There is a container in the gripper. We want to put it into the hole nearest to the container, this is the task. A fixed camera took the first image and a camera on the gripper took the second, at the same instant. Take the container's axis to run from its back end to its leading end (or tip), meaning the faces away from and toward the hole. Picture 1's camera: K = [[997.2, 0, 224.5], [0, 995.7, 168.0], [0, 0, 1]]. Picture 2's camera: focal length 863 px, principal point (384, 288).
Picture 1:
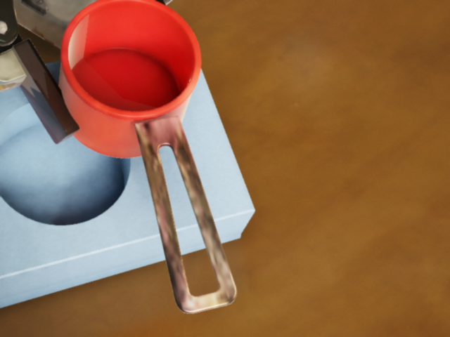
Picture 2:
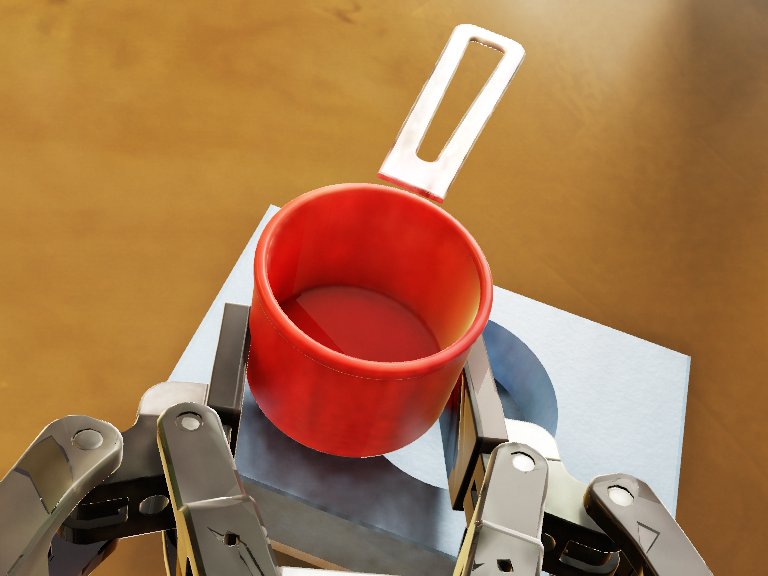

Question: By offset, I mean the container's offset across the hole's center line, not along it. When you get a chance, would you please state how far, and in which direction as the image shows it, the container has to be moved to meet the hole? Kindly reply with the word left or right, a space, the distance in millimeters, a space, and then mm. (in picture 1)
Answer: left 19.2 mm

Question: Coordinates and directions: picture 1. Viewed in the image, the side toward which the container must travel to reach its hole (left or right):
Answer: Left

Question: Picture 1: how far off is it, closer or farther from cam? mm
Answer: farther, 23.1 mm

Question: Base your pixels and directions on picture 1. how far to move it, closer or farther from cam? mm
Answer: closer, 23.1 mm

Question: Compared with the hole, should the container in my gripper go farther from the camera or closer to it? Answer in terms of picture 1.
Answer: It should go closer to the camera.
